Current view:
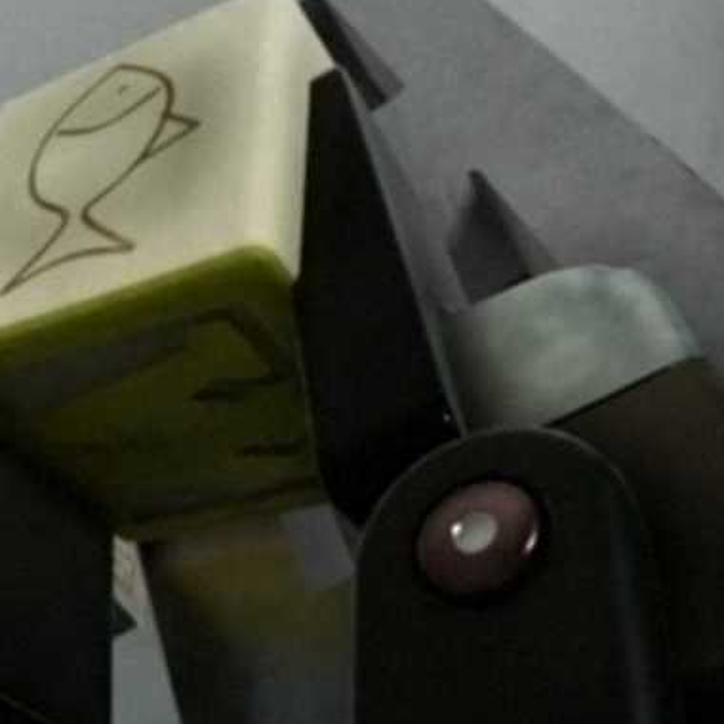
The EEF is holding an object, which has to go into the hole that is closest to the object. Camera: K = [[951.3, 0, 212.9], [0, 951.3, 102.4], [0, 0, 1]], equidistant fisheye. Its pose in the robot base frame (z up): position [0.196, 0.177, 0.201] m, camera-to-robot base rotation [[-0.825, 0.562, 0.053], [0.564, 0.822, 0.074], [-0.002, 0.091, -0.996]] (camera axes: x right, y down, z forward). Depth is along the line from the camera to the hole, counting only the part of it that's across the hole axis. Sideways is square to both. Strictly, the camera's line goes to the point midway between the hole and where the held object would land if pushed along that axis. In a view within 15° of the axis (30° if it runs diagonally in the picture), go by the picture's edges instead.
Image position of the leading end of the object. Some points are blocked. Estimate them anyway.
[282, 375]
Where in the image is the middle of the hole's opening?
[407, 361]
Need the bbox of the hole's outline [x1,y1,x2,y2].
[214, 167, 656, 597]
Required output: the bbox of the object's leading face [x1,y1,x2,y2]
[125, 209, 448, 547]
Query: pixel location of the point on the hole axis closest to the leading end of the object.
[398, 349]
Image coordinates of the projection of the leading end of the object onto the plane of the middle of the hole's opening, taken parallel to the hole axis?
[292, 386]
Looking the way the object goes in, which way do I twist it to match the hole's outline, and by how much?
Counterclockwise, 21°
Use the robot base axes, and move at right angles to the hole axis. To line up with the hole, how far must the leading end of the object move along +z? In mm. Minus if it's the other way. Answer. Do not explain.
4.5
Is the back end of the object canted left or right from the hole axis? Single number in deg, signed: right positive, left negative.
1
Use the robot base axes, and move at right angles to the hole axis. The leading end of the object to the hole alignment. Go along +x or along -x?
-x
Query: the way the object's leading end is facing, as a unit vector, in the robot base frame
[0.02, 0.90, -0.43]
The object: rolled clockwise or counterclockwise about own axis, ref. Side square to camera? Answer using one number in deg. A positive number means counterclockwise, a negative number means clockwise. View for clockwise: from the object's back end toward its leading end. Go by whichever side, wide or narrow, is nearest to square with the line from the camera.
-33
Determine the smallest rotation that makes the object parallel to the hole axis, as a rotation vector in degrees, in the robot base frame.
[-1, 0, 1]
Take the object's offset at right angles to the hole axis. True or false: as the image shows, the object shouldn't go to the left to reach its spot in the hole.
True
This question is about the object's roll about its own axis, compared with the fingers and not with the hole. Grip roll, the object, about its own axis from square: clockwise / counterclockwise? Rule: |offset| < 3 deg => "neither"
Clockwise
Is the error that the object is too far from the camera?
Yes
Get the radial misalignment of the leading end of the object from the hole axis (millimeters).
11.5 mm
